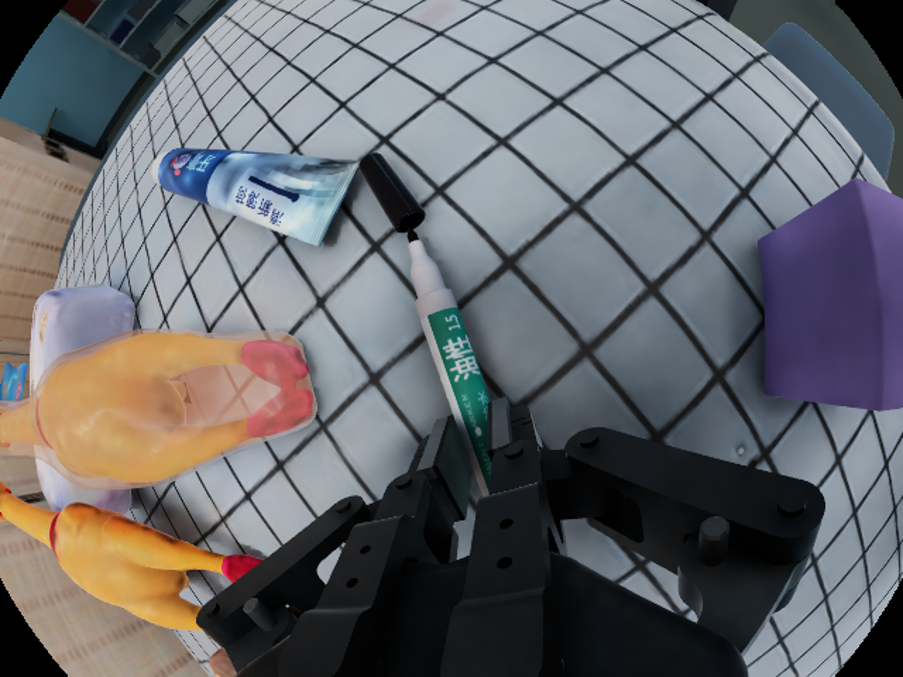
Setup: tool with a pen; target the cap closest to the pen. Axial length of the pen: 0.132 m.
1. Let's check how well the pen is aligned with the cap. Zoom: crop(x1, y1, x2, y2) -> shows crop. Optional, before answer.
crop(330, 160, 480, 310)
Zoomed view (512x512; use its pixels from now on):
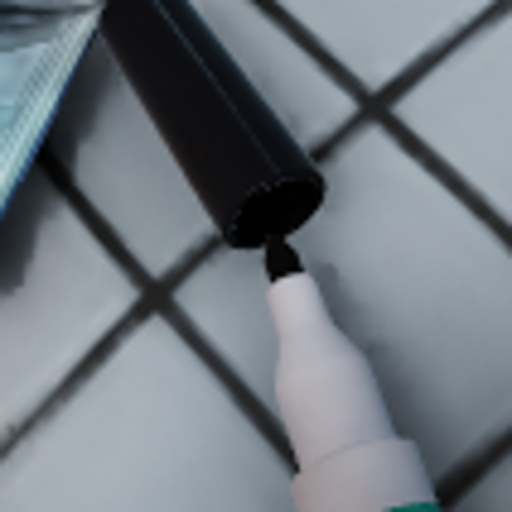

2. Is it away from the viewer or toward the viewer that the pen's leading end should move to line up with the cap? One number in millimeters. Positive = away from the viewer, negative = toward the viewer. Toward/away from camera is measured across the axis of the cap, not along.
2

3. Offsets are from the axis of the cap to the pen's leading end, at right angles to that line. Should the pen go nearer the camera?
No

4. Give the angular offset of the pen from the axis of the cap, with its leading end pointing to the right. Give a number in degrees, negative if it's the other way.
12
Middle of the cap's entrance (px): x=276, y=212
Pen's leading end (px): x=273, y=237
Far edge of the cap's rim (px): x=288, y=231
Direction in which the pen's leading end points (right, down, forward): [-0.33, -0.93, 0.16]
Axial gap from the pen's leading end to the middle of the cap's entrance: 4 mm
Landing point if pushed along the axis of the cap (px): x=257, y=214
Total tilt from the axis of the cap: 12°
